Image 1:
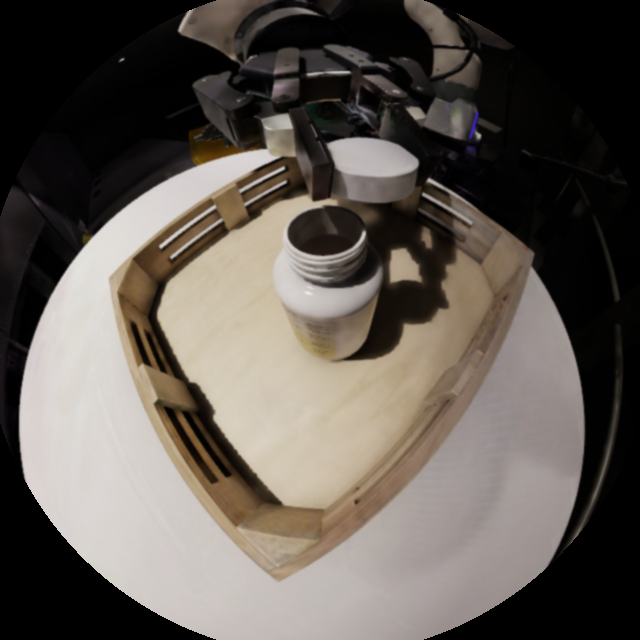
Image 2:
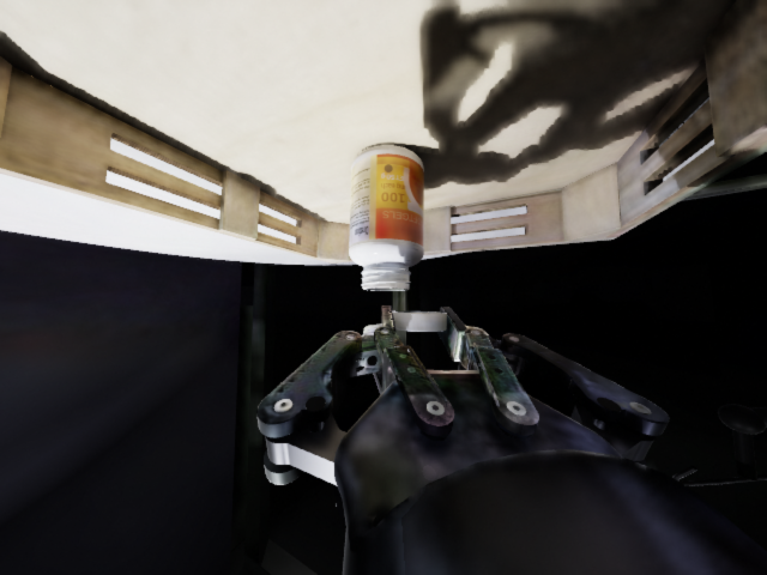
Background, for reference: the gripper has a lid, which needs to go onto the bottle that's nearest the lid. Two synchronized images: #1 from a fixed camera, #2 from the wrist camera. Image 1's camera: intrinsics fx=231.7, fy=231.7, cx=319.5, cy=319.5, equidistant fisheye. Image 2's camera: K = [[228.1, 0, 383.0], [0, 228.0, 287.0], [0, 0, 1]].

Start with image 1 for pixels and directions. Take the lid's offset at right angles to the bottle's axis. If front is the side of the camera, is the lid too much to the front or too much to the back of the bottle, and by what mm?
Too much to the back, 16.6 mm.

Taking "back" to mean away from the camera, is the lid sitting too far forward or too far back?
too far back

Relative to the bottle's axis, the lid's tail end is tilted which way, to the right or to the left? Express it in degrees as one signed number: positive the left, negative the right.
0

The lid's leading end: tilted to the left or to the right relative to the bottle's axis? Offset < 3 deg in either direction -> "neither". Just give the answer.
neither

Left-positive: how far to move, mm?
17.4 mm

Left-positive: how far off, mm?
-17.4 mm
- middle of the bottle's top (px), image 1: (324, 228)
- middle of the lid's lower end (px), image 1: (367, 176)
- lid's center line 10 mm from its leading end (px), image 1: (368, 156)
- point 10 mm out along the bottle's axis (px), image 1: (323, 209)
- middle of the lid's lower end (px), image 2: (417, 312)
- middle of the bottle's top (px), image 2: (385, 289)
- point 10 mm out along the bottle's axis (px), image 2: (385, 302)
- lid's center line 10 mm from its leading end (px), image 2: (417, 326)
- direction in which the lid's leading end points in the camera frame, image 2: [0.02, -1.00, 0.07]
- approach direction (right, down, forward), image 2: [0.01, -1.00, 0.08]
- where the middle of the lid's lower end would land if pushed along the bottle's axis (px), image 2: (417, 289)
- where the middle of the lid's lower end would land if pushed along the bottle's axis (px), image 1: (365, 206)
